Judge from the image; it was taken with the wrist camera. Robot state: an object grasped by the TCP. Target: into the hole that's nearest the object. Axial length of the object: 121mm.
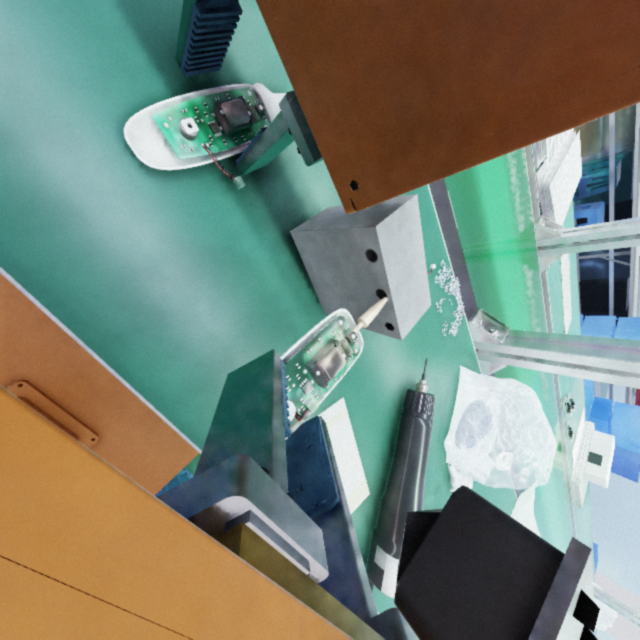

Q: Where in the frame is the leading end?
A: (385, 298)
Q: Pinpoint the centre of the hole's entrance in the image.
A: (381, 294)
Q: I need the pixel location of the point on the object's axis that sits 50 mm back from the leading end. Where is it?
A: (333, 352)
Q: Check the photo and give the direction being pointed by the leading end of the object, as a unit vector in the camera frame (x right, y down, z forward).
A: [0.66, -0.61, 0.44]
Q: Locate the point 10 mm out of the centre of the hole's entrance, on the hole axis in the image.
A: (372, 303)
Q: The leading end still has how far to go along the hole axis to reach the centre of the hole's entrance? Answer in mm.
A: 1 mm
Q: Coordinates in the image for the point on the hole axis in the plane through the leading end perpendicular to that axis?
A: (380, 295)
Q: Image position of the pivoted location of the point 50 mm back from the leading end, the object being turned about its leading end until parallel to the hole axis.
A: (333, 353)
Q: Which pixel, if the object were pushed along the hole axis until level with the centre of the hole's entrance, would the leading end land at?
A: (387, 297)
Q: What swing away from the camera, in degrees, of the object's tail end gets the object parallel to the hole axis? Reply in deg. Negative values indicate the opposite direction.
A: 1
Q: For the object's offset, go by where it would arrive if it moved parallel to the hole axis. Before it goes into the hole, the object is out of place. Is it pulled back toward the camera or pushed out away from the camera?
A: Pulled back
